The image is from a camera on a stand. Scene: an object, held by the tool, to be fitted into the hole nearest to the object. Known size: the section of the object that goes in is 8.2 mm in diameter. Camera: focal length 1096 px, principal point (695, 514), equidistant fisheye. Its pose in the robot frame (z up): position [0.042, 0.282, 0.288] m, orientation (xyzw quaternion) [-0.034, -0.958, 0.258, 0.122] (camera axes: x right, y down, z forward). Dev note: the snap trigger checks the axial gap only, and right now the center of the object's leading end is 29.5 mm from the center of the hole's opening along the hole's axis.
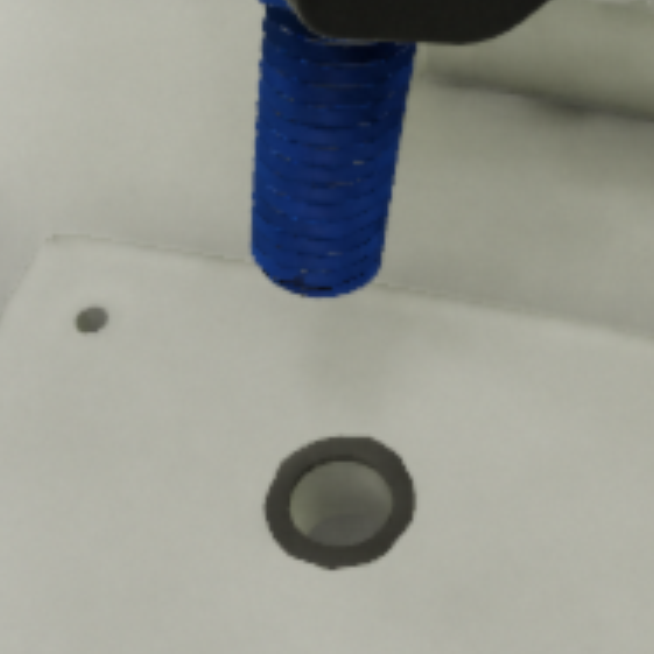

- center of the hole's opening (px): (340, 499)
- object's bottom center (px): (316, 252)
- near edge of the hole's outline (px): (346, 546)
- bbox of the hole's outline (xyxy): [289, 455, 392, 546]
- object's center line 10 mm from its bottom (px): (329, 120)
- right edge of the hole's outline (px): (392, 493)
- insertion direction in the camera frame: [-0.22, 0.50, 0.84]
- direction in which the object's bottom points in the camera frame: [-0.31, 0.56, 0.77]
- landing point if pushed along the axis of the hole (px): (339, 499)
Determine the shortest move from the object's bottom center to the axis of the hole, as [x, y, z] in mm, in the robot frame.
[-0.1, 0.0, 0.0]
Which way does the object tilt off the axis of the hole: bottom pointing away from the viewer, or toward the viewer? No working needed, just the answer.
toward
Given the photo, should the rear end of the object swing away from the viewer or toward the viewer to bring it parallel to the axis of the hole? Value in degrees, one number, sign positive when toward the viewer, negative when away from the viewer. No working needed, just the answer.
3
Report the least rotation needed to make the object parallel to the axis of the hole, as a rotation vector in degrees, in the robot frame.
[-4, 6, 0]
